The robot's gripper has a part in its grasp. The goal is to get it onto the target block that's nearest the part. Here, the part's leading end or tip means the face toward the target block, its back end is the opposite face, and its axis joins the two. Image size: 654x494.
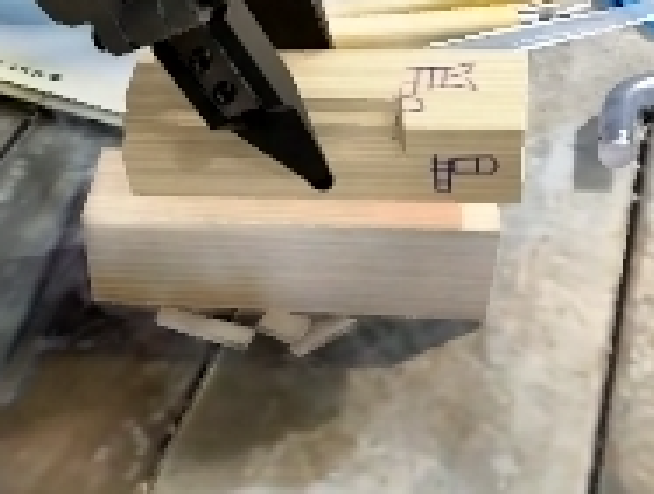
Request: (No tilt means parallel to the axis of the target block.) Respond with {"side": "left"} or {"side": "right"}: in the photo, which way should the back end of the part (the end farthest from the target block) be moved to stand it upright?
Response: {"side": "right"}
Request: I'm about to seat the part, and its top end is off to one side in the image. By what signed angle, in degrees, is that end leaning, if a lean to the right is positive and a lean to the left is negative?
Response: -7.5°
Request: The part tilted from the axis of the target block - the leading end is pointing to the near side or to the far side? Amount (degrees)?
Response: Far side, 6.8°
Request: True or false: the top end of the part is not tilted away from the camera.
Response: True
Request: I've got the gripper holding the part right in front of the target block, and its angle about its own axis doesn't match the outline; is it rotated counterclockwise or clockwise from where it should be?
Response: It's rotated 7.0° clockwise from where it should be.
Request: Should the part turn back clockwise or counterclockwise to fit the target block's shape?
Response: counterclockwise
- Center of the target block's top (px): [292, 187]
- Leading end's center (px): [328, 160]
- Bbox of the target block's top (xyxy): [81, 145, 502, 232]
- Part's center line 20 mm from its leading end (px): [320, 100]
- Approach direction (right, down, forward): [0.00, 0.77, 0.64]
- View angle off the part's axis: 48.7°
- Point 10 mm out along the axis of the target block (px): [293, 156]
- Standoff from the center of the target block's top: 10 mm
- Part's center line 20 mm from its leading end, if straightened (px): [331, 94]
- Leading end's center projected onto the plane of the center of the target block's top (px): [326, 190]
